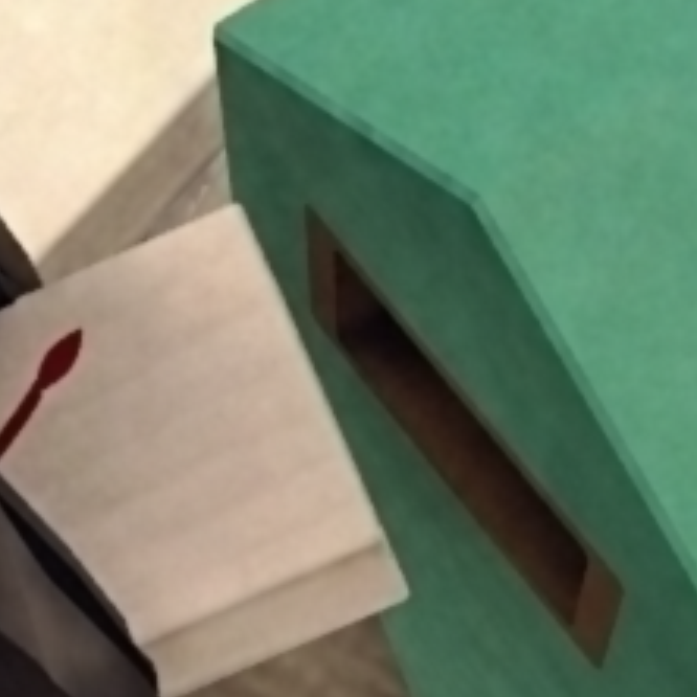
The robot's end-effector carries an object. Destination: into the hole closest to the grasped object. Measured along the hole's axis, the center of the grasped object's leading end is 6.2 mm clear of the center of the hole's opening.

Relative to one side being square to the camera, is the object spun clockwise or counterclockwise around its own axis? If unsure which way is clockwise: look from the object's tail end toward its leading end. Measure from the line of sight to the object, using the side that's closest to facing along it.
Counterclockwise

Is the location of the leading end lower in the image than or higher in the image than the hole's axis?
Higher

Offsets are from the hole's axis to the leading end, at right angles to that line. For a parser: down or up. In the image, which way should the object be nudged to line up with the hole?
down

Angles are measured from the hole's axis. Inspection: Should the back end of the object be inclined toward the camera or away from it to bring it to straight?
The back end should be inclined 14° toward the camera.

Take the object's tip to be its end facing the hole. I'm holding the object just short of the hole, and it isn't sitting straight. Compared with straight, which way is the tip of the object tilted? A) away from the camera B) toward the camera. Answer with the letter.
B

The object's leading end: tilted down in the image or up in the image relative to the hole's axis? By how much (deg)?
10° down

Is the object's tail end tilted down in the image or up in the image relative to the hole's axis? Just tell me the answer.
Up

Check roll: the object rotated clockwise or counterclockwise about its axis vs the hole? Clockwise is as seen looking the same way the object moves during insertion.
Counterclockwise

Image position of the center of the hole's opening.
[453, 438]

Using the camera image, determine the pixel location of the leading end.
[325, 398]

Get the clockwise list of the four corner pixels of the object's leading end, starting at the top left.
[236, 195], [275, 279], [413, 600], [383, 537]

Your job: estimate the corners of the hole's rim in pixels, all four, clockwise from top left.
[333, 244], [589, 555], [571, 629], [336, 338]

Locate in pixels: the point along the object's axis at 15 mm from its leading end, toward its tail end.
[136, 481]

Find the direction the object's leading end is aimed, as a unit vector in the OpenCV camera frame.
[0.91, -0.40, -0.07]

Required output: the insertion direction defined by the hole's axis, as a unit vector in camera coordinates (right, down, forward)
[0.82, -0.54, 0.17]

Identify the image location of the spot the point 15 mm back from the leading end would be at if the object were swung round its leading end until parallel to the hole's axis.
[153, 511]

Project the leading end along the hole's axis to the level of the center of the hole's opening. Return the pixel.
[394, 353]

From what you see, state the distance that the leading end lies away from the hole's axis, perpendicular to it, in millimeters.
7.6
